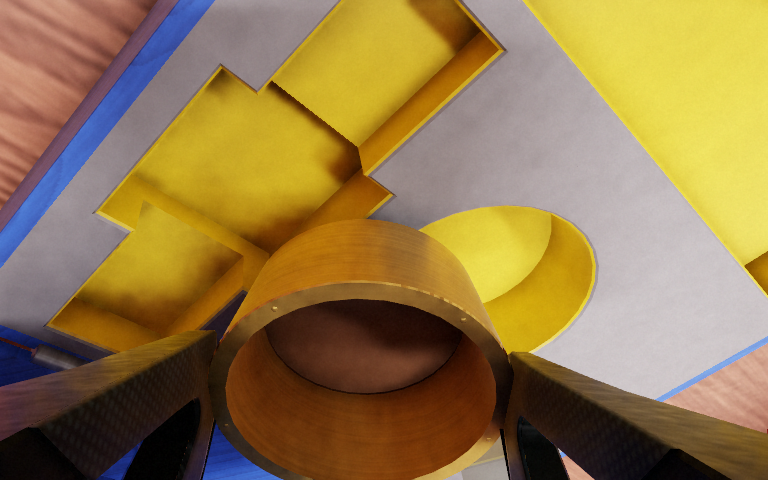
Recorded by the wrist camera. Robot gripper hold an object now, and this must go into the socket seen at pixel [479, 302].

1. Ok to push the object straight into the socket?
Not yet. Tilt the object's rear end 6 deg right and 9 deg away from the camera, pivoting on its leading end. Move the object 27 mm right and 14 mm away from the camera. Then push it straight in.
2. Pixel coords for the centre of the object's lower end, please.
[364, 313]
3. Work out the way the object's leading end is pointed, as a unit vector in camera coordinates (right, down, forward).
[0.00, -0.55, 0.83]
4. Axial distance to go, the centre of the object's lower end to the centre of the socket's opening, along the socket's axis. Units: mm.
6 mm
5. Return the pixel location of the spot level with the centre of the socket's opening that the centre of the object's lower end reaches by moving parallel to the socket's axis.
[361, 293]
